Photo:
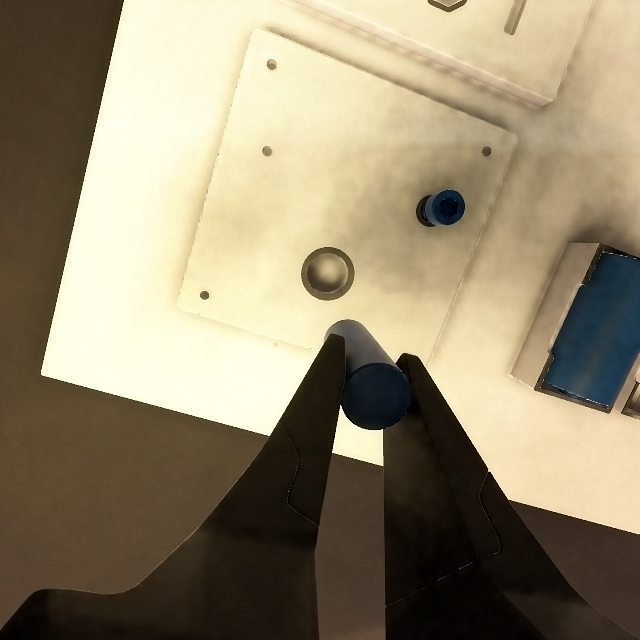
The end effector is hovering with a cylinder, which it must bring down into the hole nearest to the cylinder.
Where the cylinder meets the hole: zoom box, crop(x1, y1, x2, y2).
crop(260, 240, 480, 460)
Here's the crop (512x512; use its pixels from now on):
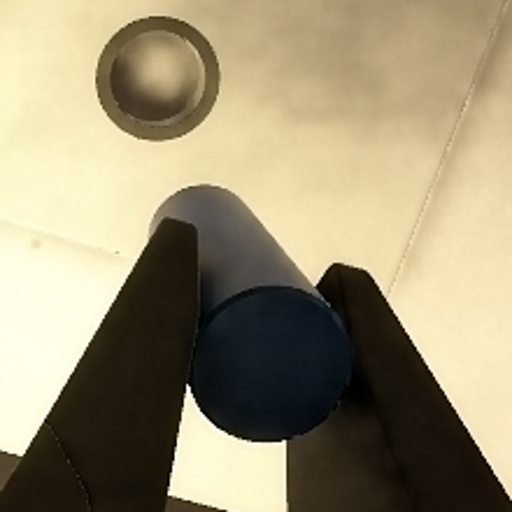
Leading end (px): (202, 237)
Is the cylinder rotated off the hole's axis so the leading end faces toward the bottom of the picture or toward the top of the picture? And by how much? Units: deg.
0 deg
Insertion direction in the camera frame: [-0.08, -0.21, 0.97]
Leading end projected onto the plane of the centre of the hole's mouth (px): (173, 187)
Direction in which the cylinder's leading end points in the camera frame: [-0.07, -0.20, 0.98]
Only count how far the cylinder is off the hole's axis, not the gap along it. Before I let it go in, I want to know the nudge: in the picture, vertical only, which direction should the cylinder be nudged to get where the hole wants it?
Up
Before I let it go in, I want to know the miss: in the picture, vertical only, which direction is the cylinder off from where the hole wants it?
Down
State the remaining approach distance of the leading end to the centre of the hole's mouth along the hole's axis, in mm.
Unclear when looking along the axis: probably 27 to 45 mm. A side view would settle it.
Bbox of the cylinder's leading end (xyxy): [147, 184, 256, 290]
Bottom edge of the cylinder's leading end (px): (201, 290)
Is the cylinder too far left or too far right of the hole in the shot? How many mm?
Right, 2.9 mm
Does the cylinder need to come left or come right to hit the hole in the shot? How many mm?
Left, 2.9 mm
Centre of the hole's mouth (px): (158, 79)
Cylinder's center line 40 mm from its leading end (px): (253, 333)
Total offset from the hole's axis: 19.9 mm
